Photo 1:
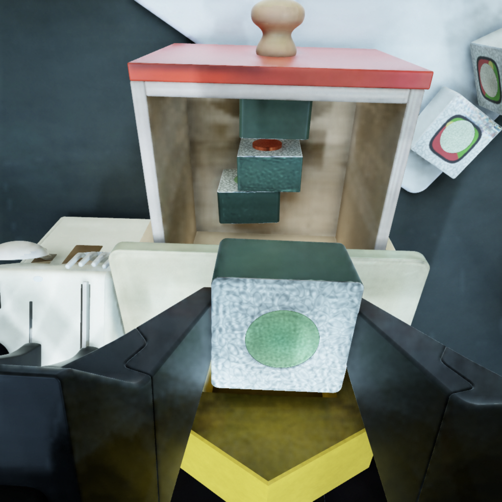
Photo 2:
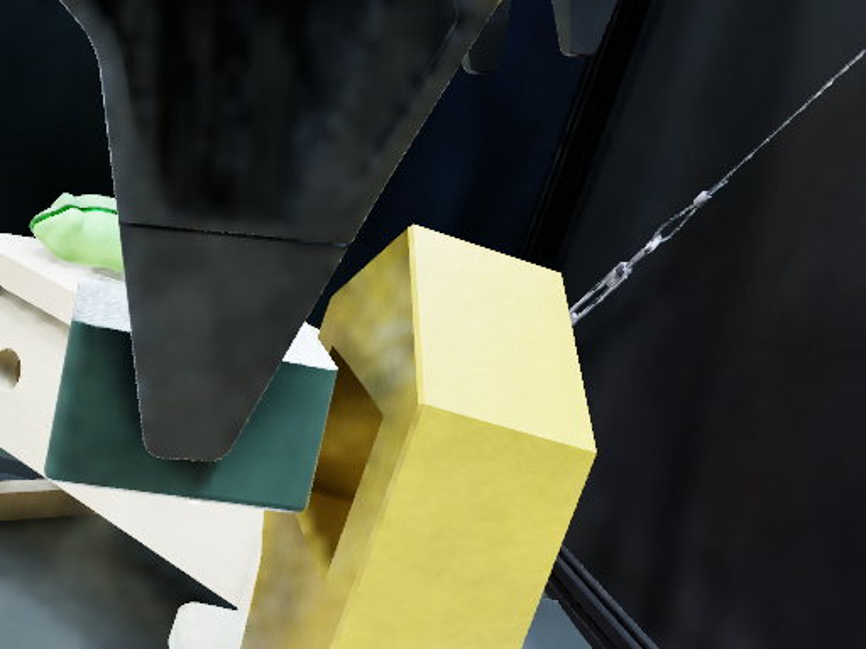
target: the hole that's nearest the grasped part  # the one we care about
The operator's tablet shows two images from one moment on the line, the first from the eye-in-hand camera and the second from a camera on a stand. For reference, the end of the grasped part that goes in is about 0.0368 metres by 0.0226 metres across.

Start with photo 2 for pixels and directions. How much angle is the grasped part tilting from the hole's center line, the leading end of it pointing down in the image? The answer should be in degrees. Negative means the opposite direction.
-6.0
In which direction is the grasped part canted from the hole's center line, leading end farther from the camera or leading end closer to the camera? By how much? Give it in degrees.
closer, 2.9°
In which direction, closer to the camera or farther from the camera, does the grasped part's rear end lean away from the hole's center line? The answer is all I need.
farther
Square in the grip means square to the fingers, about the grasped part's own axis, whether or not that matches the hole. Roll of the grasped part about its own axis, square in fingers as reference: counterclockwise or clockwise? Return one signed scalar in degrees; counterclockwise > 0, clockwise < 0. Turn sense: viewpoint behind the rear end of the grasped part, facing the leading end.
1.1
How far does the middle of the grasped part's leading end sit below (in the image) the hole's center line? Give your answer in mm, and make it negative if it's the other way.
-6
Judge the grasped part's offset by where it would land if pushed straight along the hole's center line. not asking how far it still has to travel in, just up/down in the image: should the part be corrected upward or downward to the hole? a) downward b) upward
a
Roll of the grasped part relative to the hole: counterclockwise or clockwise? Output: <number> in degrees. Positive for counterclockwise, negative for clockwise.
1.7
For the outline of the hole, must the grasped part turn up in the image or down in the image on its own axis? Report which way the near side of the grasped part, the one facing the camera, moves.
down
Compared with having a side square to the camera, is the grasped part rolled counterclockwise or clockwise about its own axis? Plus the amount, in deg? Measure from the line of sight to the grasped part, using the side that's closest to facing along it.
clockwise, 13.8°
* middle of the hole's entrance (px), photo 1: x=269, y=360
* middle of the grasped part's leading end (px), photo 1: x=274, y=363
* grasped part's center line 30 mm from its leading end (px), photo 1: x=281, y=280
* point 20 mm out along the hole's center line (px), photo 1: x=271, y=315
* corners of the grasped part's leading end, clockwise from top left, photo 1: x=219, y=338, x=327, y=342, x=340, y=394, x=212, y=389
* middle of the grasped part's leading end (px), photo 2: x=308, y=410
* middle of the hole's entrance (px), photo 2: x=328, y=453
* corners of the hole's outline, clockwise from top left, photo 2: x=333, y=342, x=384, y=415, x=323, y=585, x=283, y=484
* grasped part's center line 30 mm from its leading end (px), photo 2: x=111, y=378
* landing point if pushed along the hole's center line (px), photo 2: x=338, y=418
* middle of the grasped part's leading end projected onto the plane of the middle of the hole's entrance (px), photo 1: x=273, y=374
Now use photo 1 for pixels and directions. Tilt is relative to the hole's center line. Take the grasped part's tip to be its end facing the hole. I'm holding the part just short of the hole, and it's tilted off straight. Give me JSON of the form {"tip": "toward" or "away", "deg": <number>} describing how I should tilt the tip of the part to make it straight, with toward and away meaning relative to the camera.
{"tip": "away", "deg": 6.6}
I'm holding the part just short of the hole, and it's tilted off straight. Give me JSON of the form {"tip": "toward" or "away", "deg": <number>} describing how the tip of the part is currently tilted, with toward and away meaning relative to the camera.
{"tip": "toward", "deg": 6.6}
